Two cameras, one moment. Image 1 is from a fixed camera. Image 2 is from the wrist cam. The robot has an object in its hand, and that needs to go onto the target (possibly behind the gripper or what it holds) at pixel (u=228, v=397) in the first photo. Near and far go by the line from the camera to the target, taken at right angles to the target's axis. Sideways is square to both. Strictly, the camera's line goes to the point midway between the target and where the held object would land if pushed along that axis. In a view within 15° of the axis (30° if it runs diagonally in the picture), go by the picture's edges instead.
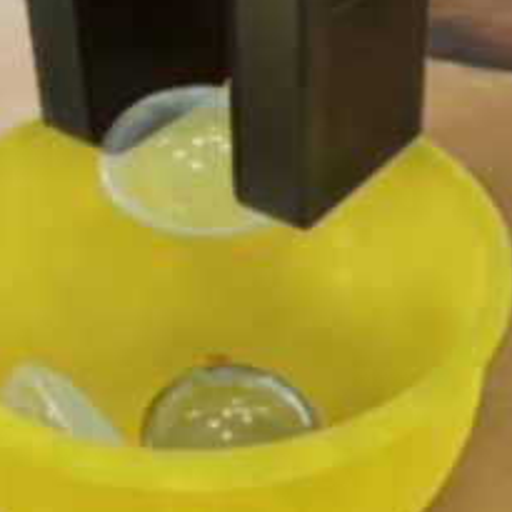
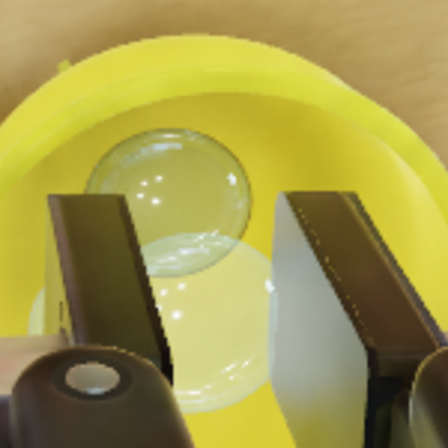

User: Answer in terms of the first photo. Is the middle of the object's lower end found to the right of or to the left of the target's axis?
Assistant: Left
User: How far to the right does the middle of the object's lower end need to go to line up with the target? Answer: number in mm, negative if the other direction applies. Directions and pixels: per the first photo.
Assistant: +1
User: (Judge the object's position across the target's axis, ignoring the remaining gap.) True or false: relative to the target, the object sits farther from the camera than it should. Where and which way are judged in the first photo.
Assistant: True
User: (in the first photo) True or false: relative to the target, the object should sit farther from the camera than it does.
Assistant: False
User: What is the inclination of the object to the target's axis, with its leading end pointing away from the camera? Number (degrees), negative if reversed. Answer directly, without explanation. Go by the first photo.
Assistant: 0
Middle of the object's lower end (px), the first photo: (206, 184)
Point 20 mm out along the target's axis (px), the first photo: (218, 250)
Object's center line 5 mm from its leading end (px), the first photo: (203, 141)
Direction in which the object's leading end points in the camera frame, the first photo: [-0.06, 0.71, 0.70]
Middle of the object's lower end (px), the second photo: (188, 312)
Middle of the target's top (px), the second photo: (174, 225)
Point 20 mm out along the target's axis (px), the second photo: (203, 304)
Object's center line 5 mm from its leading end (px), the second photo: (196, 335)
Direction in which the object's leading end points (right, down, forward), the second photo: [-0.03, -0.40, 0.92]
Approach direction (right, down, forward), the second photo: [-0.03, -0.40, 0.92]
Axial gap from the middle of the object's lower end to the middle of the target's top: 26 mm
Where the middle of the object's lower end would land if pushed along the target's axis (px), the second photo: (153, 210)
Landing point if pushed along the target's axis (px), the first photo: (219, 377)
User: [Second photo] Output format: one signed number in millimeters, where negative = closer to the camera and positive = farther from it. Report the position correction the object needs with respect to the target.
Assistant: 3
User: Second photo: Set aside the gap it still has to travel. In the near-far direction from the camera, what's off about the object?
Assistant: It's too near the camera.
